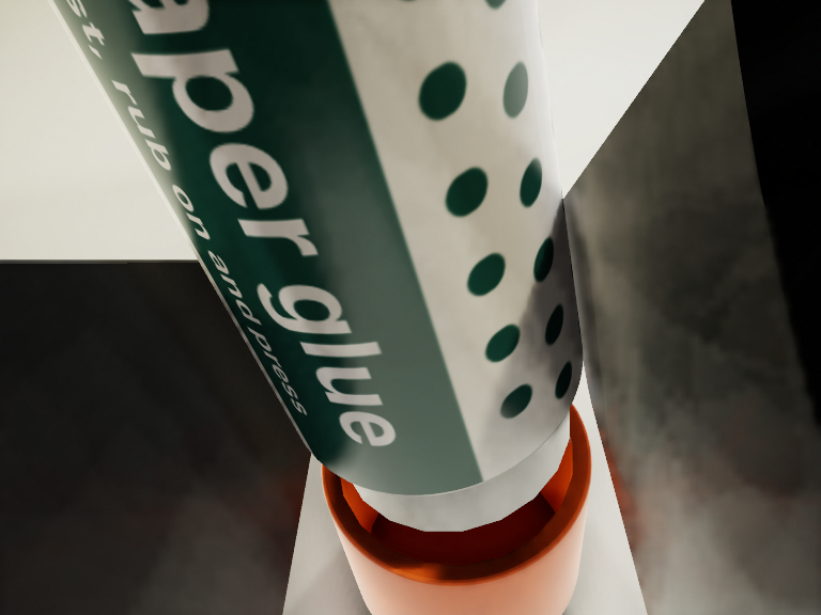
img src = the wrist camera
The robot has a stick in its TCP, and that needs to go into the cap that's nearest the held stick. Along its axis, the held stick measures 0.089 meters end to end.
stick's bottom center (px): (453, 425)
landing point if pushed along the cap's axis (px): (456, 452)
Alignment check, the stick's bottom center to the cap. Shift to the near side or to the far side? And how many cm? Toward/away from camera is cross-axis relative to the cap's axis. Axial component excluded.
0.00 cm
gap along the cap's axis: 0.53 cm
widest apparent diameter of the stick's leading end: 232 px
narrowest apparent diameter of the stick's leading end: 190 px
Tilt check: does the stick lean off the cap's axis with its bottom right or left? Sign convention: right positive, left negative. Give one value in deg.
7
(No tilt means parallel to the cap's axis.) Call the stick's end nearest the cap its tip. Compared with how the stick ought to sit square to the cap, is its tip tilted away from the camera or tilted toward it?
Toward it
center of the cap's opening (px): (454, 453)
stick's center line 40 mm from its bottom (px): (342, 100)
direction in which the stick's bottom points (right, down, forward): [0.22, 0.65, 0.72]
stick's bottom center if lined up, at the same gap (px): (451, 426)
